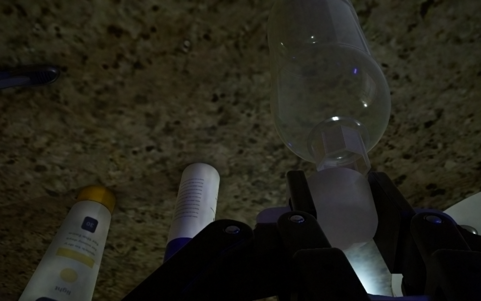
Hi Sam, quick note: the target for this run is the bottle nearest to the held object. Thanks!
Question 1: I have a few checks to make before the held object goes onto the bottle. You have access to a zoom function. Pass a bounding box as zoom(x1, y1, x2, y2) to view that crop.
zoom(260, 110, 430, 280)
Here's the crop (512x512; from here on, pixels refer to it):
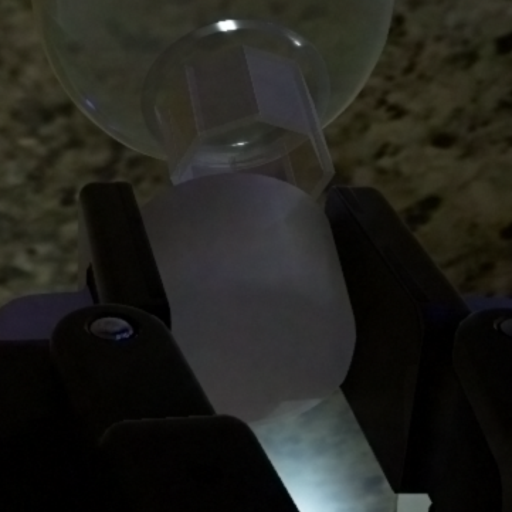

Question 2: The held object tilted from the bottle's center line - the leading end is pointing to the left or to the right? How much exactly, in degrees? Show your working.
Leading end at [224, 251]
10 mm back along its center line: [234, 307]
If it were straight, that would be at [235, 308]
The difference has a component of 0.7 px to the left
At about 8.11 px/mm, that's 0.7 / 8.11 = 0.1 mm
Its tail end leans asin(0.1 / 10) = 1° that way, so its leading end points to the right
Final answer: Right, 1°

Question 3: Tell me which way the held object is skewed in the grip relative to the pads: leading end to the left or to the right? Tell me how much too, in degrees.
Right, 1°

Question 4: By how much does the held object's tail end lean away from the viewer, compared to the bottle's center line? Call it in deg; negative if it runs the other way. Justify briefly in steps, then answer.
If it were straight, the held object would be seen about 46° from end-on
It's seen about 45° from end-on
Its tail end leans 46 - 45 = 1° toward the viewer, so its leading end points away from the viewer
Final answer: -1

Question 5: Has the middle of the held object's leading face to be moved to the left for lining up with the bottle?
No

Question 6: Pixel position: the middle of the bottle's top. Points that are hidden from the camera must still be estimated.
[252, 176]

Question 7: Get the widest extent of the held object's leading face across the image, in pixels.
216 px

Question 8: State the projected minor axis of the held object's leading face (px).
151 px

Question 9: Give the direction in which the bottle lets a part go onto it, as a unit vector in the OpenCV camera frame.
[0.03, -0.63, 0.77]

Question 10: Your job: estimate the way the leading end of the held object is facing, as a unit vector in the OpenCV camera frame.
[0.04, -0.62, 0.78]

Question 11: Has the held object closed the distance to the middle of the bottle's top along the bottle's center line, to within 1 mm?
No

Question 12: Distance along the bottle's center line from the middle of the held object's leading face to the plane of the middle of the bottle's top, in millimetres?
15.0 mm

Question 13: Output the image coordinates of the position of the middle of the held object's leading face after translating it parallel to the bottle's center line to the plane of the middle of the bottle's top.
[208, 175]
